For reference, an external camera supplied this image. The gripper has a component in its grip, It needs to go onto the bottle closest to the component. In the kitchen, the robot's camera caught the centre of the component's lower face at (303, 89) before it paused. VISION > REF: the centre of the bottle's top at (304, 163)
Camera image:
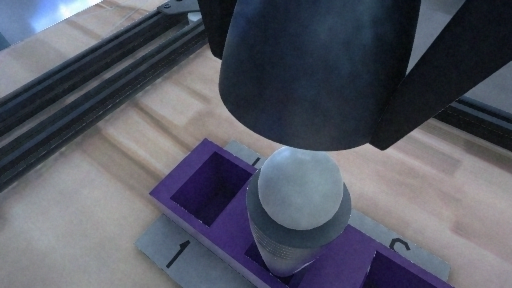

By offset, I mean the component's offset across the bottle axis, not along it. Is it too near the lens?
No

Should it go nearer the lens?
Yes

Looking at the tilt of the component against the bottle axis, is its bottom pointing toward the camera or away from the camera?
Toward

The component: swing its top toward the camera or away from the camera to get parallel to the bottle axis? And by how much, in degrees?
9° toward

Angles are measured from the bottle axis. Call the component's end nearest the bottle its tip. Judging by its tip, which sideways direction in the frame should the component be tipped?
Right

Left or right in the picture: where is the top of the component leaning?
Right
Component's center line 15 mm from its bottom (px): (318, 35)
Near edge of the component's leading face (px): (293, 148)
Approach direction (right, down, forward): [0.03, 0.59, 0.81]
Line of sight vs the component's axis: 57°
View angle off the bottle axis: 33°
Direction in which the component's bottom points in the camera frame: [-0.11, 0.69, 0.71]
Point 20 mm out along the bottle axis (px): (311, 127)
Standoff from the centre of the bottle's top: 33.1 mm
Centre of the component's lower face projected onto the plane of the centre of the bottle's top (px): (293, 158)
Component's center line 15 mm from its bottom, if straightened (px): (311, 39)
